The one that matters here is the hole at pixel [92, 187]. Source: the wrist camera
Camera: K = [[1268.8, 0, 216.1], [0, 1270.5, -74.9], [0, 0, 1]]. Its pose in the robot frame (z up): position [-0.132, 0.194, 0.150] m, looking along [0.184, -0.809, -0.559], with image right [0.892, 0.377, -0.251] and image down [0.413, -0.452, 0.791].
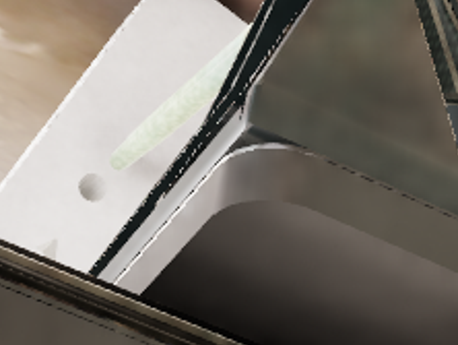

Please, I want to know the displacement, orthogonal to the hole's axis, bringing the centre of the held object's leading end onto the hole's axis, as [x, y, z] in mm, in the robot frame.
[-2.5, 0.0, 5.6]
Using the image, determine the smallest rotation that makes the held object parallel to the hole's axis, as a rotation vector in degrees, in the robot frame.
[0, 0, 1]
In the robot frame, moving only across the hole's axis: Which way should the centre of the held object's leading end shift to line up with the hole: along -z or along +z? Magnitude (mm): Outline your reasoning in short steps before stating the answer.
Move right ≈ -3.9 mm, along [0.96, 0.00, -0.27]
Move toward the bottom of the picture ≈ 4.7 mm, along [0.27, 0.00, 0.96]
z: -3.9 × -0.27 + 4.7 × 0.96 = 5.6 mm
=> +z, 5.6 mm
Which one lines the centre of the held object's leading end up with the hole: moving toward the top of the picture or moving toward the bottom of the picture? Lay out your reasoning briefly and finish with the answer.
Leading end at (117, 162), hole at (92, 187)
Gap along the axis ≈ 3.3 mm
Pushed straight in, it lands at (112, 167)
Its miss has a component of 22.7 px toward the top of the picture
Scale that way ≈ 4.82 px/mm
Offset = 22.7 / 4.82 = 4.7 mm
=> Down
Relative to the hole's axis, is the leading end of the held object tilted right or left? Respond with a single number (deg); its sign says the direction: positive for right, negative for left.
-1
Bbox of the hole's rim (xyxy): [78, 173, 106, 202]
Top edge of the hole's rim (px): (93, 173)
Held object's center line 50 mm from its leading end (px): (214, 77)
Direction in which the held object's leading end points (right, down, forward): [-0.39, 0.44, 0.81]
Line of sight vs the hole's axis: 24 degrees
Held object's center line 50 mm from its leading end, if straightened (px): (209, 73)
